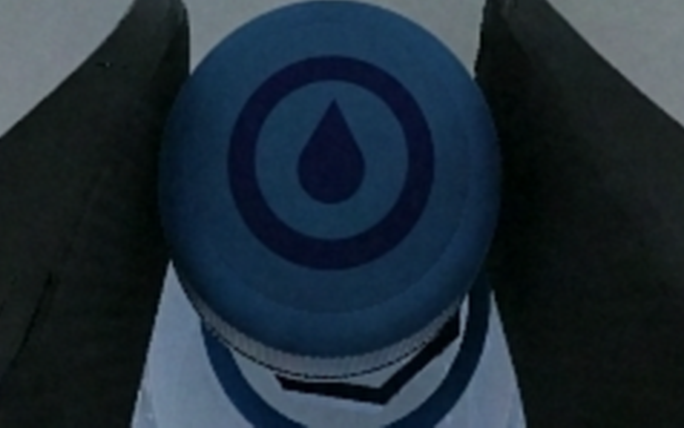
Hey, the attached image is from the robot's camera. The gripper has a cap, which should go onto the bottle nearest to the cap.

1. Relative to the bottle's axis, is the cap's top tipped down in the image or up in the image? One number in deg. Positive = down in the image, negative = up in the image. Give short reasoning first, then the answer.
Bottom at [328, 196]
10 mm back along its center line: [330, 167]
If it were straight, that would be at [330, 168]
The difference has a component of 1.3 px up in the image
At about 11.59 px/mm, that's 1.3 / 11.59 = 0.1 mm
Its top leans asin(0.1 / 10) = 1° that way, so its bottom points down in the image
Answer: -1

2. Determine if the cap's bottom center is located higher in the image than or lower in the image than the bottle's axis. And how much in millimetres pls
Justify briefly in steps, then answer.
Bottom at [328, 196], bottle at [349, 263]
Gap along the axis ≈ 10.8 mm
Pushed straight on, it lands at [325, 221]
Its miss has a component of 41.8 px up in the image
Scale that way ≈ 10.37 px/mm
Offset = 41.8 / 10.37 = 4.0 mm
Answer: Higher, 4.0 mm
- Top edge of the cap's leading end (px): [331, 41]
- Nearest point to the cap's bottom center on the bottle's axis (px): [353, 241]
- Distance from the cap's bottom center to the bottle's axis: 4.8 mm
